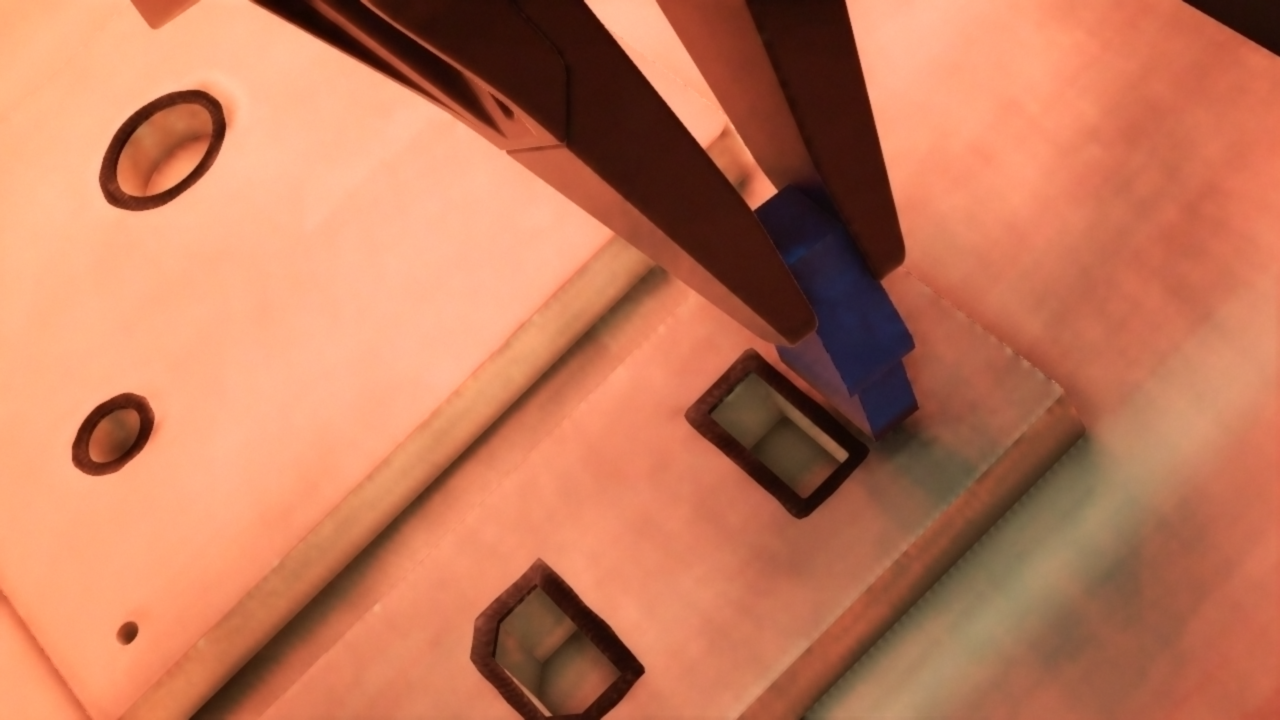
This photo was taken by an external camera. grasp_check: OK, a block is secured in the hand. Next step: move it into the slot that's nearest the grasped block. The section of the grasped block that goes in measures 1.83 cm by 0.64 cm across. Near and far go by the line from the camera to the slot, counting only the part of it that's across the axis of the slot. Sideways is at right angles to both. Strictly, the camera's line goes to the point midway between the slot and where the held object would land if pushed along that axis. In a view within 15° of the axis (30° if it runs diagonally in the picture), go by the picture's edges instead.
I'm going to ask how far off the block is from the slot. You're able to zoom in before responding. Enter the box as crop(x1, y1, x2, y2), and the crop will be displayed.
crop(640, 80, 1100, 540)
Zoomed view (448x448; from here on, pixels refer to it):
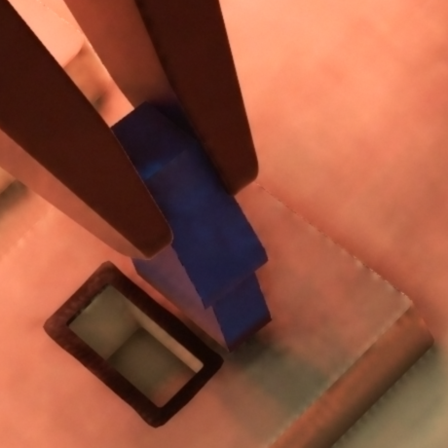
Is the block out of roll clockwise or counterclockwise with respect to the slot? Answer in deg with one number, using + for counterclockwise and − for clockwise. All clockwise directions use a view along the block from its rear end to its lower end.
-1
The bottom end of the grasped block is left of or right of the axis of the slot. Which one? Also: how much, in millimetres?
Right, 10 mm
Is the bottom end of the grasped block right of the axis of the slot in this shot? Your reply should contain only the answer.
Yes
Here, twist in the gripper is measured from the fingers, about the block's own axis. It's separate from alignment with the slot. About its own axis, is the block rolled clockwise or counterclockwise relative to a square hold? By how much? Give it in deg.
Counterclockwise, 1°
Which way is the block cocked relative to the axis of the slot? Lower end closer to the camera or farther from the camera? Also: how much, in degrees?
Closer, 3°
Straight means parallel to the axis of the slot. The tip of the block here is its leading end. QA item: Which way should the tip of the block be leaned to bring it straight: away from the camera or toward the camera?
The tip should be leaned 3° away from the camera.
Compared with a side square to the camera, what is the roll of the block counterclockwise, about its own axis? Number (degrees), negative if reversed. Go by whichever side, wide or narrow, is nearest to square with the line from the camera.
+22
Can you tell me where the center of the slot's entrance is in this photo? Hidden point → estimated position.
(133, 343)
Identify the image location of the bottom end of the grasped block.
(203, 296)
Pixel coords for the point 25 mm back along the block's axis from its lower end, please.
(147, 153)
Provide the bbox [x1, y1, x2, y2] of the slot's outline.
[63, 280, 206, 410]
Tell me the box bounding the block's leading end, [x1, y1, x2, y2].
[137, 242, 272, 353]
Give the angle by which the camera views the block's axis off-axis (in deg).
42°
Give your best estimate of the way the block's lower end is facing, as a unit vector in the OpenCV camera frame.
[0.30, 0.64, 0.71]
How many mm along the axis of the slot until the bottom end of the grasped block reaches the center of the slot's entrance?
5 mm
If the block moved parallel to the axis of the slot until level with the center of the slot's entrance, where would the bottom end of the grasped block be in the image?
(217, 316)
